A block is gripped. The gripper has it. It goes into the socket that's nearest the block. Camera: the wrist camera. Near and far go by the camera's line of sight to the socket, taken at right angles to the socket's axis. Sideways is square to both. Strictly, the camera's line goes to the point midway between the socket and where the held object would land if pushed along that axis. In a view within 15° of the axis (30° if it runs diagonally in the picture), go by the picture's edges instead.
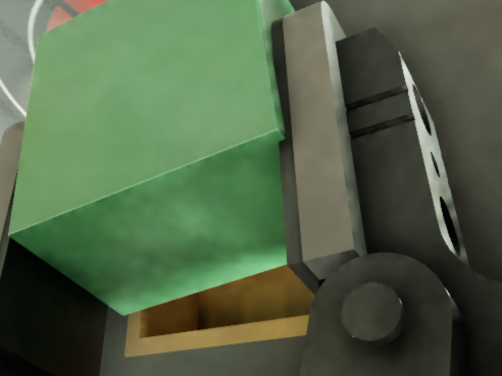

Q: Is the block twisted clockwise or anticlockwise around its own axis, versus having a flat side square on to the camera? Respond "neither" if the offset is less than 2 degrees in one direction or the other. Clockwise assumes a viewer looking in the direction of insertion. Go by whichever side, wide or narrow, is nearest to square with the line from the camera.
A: Clockwise
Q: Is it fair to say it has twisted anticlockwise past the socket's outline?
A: Yes
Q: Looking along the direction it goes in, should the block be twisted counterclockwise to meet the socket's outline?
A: No.
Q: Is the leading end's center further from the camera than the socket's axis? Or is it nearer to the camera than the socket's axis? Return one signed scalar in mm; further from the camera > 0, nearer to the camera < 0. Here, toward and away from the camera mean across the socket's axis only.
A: 2.2
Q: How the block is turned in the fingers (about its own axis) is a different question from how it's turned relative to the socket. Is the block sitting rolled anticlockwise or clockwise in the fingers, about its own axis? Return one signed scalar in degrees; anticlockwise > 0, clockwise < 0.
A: 5
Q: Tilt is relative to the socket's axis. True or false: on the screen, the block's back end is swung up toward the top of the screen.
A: True
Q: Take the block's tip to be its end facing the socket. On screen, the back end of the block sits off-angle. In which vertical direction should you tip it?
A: Down
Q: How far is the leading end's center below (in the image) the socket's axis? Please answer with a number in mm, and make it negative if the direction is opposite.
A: -0.6
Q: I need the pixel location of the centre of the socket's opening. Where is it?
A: (248, 196)
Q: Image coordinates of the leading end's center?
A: (224, 174)
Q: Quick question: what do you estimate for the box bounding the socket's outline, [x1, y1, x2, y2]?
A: [138, 53, 378, 338]
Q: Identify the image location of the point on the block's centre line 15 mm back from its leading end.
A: (175, 119)
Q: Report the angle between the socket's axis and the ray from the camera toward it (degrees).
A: 41
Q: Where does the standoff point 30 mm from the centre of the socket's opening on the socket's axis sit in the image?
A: (126, 107)
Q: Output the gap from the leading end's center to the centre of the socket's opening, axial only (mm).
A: 5.1
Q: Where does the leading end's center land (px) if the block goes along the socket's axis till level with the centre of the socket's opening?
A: (241, 187)
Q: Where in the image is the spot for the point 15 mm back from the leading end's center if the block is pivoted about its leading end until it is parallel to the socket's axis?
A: (166, 131)
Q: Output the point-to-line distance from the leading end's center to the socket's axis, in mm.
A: 2.3
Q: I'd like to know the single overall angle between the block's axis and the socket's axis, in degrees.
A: 8
